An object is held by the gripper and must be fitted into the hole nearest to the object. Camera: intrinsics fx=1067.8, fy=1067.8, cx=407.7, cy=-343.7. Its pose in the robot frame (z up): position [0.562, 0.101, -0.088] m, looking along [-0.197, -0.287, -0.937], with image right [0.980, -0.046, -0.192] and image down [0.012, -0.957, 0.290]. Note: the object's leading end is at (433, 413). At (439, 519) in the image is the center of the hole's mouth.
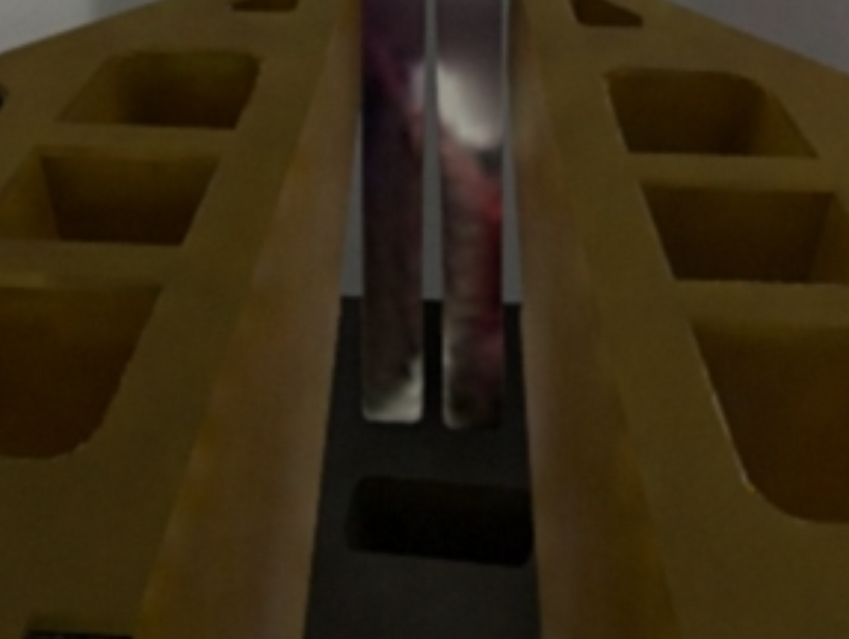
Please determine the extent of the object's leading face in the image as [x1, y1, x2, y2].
[362, 397, 503, 430]
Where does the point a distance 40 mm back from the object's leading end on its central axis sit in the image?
(430, 94)
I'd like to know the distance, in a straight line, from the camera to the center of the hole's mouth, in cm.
13.4 cm
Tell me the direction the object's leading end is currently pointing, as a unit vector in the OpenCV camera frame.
[0.01, 0.95, 0.30]
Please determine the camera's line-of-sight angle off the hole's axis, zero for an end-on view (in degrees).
36.3°
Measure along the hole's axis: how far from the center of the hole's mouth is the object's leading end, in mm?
3.4 mm
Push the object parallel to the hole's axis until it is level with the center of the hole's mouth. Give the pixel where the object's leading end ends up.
(438, 438)
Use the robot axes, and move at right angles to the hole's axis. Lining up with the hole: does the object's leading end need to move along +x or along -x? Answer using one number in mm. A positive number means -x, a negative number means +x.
-1.5
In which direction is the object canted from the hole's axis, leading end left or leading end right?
Left
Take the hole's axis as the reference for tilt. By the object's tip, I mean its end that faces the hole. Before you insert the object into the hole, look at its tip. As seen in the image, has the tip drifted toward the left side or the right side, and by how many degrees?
The left side, 7.7 degrees
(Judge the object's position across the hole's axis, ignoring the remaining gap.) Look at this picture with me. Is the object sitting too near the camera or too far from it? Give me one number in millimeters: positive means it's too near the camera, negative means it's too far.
-7.9 mm
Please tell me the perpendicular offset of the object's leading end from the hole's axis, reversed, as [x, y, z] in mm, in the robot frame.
[1.5, 0.2, 7.9]
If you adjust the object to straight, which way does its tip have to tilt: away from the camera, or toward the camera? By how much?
Toward the camera, 3.3 degrees
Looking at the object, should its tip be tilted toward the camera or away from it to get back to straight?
toward
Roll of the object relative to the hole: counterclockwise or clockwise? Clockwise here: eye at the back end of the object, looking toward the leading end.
Counterclockwise
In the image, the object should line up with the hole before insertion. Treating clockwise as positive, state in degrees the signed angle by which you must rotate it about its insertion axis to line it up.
+8.6°
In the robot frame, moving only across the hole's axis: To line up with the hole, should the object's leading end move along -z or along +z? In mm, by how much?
+z, 7.9 mm
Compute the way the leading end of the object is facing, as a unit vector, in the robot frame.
[-0.03, -1.00, -0.01]
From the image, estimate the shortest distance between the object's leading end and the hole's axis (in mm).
8.1 mm
